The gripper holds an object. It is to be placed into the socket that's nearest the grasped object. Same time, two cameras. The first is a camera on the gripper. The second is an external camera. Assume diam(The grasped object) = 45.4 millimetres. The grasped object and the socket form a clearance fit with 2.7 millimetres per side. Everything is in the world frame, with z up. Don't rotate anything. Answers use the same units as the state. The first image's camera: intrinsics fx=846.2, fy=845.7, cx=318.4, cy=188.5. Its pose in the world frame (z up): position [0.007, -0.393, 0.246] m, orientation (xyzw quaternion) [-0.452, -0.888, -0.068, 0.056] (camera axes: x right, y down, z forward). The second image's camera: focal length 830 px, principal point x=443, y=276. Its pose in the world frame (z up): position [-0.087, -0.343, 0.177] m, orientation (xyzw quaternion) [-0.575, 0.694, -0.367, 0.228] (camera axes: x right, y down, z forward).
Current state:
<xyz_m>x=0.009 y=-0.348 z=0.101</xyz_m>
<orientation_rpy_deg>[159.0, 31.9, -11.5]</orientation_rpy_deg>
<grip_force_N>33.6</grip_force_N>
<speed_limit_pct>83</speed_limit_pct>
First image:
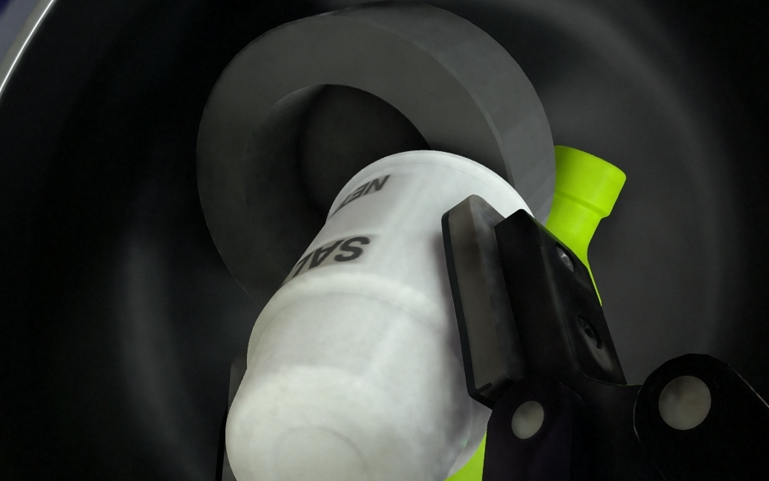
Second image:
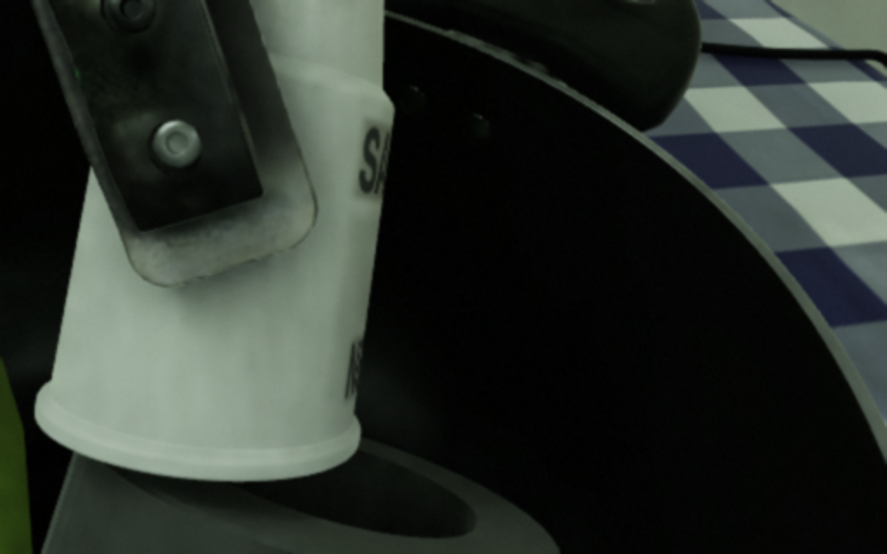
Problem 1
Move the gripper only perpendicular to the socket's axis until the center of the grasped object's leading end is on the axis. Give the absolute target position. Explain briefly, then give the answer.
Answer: Now at x=0.009 y=-0.348 z=0.101
Move by x=0.004 y=-0.021 z=-0.013
x: 0.009 + 0.004 = 0.013
y: -0.348 - 0.021 = -0.369
z: 0.101 - 0.013 = 0.088
So: x=0.013 y=-0.369 z=0.088
